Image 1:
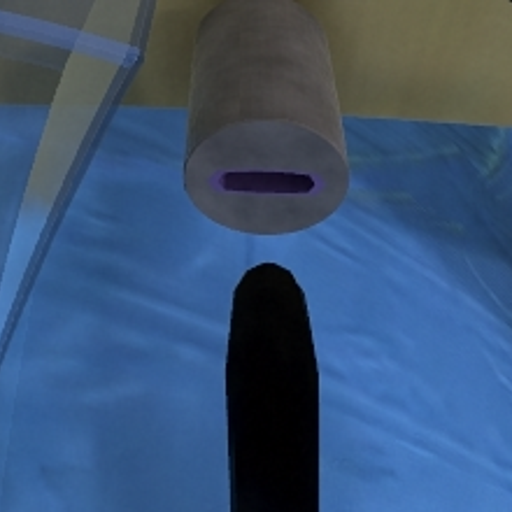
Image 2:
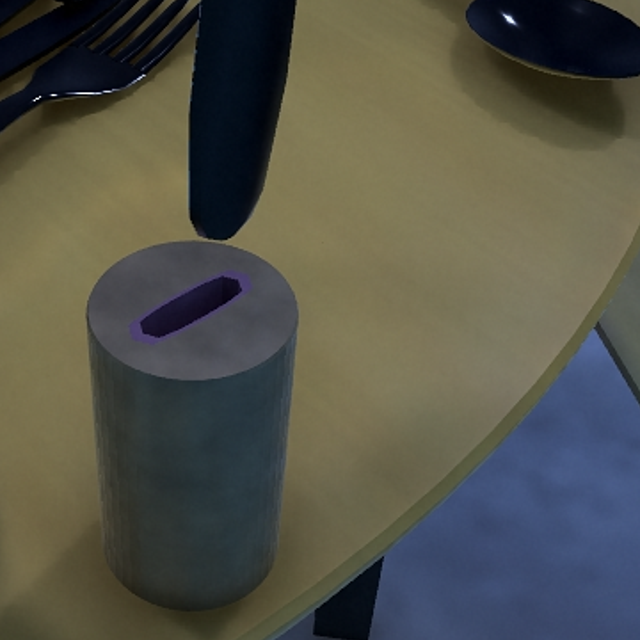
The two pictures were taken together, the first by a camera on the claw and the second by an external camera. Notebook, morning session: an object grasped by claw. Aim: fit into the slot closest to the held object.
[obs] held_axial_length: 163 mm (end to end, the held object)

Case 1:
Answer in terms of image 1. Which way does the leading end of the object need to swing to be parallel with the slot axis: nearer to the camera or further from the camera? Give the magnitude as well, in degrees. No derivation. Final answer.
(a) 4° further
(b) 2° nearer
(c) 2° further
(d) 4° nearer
a
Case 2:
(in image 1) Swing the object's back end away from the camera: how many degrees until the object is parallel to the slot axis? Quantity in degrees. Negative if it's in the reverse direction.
-4
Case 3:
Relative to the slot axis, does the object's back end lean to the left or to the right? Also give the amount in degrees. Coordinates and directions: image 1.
1° left
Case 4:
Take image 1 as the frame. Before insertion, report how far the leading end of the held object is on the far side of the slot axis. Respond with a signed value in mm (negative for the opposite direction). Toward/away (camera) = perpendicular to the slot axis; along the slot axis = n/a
+5.5
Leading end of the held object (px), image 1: [269, 267]
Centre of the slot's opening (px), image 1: [266, 182]
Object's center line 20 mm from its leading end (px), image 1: [269, 371]
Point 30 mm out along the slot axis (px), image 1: [270, 314]
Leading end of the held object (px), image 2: [223, 231]
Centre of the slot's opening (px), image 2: [191, 306]
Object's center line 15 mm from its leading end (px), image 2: [232, 131]
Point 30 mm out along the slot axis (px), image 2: [193, 112]
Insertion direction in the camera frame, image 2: [0.08, 0.72, 0.69]
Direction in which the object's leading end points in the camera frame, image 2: [0.04, 0.68, 0.73]
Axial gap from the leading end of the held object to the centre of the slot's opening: 15.7 mm
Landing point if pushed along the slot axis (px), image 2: [220, 327]
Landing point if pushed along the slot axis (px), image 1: [267, 204]
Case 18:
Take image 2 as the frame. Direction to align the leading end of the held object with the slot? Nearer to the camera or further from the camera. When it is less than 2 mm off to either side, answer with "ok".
Further
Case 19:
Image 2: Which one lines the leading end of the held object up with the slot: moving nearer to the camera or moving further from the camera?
Further
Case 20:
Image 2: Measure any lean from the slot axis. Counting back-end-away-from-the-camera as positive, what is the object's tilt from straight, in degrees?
-3 degrees
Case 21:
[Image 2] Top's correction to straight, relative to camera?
3° away from the camera.
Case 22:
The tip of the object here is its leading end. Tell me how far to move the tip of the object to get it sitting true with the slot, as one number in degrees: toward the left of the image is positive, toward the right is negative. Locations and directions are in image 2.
-2°
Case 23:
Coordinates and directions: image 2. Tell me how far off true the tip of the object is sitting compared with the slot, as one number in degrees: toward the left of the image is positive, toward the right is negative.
2°
